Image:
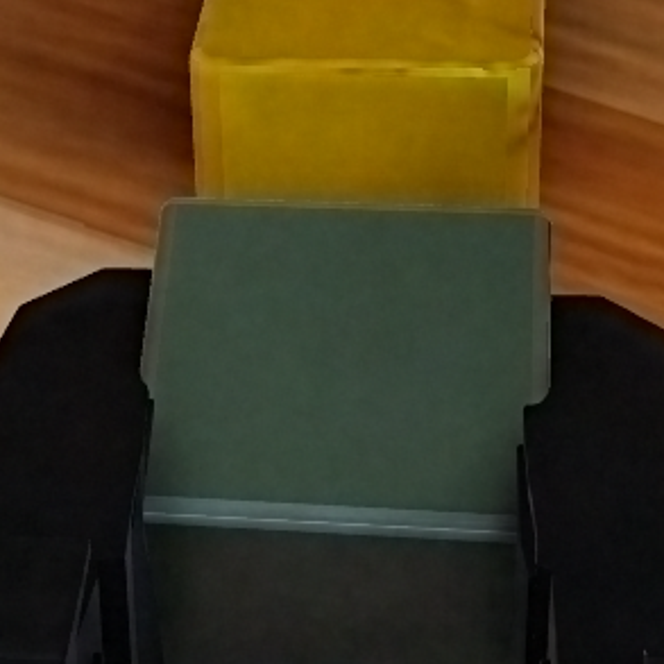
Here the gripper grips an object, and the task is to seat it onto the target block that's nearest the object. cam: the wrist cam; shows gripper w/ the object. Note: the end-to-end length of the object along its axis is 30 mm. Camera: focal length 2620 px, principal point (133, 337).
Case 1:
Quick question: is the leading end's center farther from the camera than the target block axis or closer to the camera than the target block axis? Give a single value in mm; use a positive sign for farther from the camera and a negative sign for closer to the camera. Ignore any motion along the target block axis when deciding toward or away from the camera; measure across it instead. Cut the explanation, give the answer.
0.1
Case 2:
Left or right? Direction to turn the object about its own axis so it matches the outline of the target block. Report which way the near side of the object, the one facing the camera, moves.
left
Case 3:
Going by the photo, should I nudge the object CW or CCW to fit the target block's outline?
Nudge it 2° CCW.
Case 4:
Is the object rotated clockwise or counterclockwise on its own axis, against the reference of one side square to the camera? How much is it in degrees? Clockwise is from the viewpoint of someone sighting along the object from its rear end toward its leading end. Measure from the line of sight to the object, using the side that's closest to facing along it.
3 degrees counterclockwise
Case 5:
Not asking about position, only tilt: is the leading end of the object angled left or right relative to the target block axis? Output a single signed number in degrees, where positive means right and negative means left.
-2
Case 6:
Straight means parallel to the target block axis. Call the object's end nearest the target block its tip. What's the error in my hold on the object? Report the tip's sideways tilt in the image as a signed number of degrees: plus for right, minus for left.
-2°
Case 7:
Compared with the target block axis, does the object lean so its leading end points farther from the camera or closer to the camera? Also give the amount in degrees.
18 degrees closer
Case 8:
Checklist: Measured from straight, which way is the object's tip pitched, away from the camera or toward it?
The tip is pitched 18° toward the camera.
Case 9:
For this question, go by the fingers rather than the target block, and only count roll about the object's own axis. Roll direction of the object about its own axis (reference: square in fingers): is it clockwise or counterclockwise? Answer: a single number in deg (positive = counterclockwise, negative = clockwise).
-1
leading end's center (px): (355, 316)
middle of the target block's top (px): (364, 220)
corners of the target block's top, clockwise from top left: (191, 61), (537, 65), (528, 370), (206, 360)
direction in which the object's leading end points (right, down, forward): [0.11, -0.78, 0.62]
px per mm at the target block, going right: 11.9
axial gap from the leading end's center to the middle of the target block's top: 14.8 mm
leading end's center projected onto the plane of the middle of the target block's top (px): (367, 221)
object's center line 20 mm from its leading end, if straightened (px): (336, 464)
